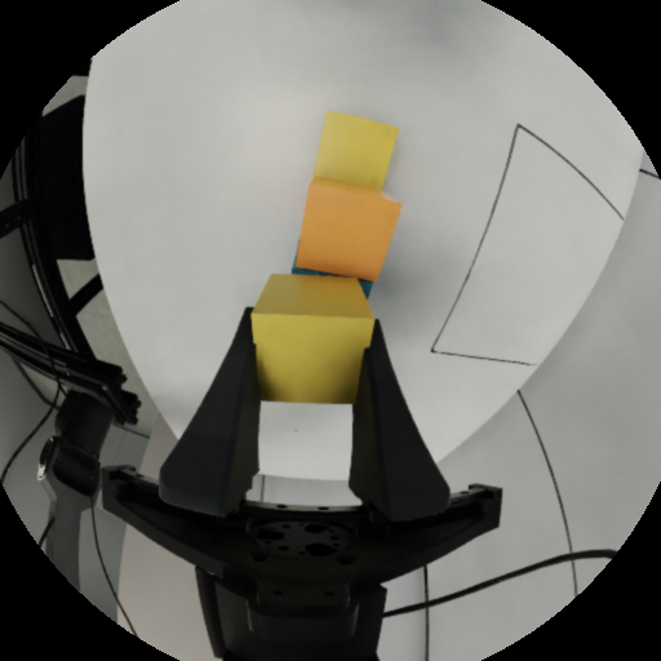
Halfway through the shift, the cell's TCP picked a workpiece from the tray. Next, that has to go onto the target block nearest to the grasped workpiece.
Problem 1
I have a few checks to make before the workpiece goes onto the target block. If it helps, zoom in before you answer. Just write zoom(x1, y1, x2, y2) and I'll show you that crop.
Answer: zoom(260, 220, 450, 410)
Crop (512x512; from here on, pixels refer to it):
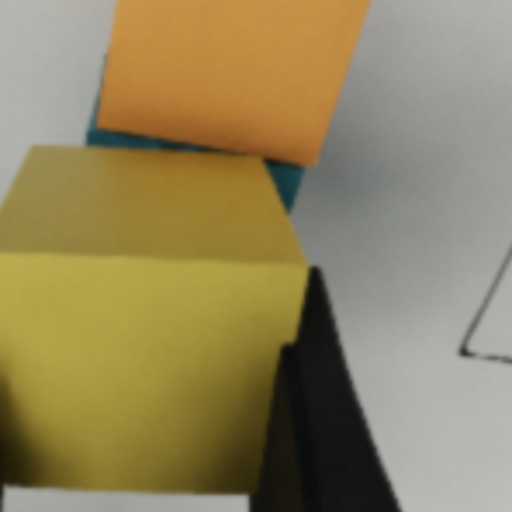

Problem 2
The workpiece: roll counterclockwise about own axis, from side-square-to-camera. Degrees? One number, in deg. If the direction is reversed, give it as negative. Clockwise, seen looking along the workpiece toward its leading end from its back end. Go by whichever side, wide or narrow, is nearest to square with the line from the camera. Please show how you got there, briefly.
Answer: Across its leading end, its midline runs from (33, 248) to (248, 258)
Square to the camera, that would run from (33, 250) to (248, 256)
So it's rolled about 1° clockwise
Final answer: -1

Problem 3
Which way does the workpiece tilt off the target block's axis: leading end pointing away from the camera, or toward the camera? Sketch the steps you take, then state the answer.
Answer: Leading end at (140, 252)
30 mm back along its center line: (138, 349)
If it were straight, that would be at (131, 372)
The difference has a component of 21.6 px toward the camera
At about 4.82 px/mm, that's 21.6 / 4.82 = 4.5 mm
Its back end leans asin(4.5 / 30) = 9° that way, so its leading end points away from the camera
Final answer: Away

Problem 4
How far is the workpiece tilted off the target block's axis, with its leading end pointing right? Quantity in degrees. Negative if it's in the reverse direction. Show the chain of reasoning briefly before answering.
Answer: Leading end at (140, 252)
30 mm back along its center line: (138, 349)
If it were straight, that would be at (131, 372)
The difference has a component of 6.7 px right
At about 6.84 px/mm, that's 6.7 / 6.84 = 1.0 mm
Its back end leans asin(1.0 / 30) = 2° that way, so its leading end points left
Final answer: -2

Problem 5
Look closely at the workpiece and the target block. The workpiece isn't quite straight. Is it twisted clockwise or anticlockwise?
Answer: anticlockwise

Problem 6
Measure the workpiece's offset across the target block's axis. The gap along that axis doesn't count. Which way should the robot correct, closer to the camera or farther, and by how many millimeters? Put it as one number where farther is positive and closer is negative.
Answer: +2.1 mm

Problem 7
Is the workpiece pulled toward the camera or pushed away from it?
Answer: pulled
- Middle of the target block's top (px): (176, 240)
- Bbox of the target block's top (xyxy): [63, 129, 306, 331]
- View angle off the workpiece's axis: 27 deg
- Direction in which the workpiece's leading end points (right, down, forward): [-0.05, -0.52, 0.85]
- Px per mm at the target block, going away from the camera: 4.2
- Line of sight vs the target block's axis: 35 deg
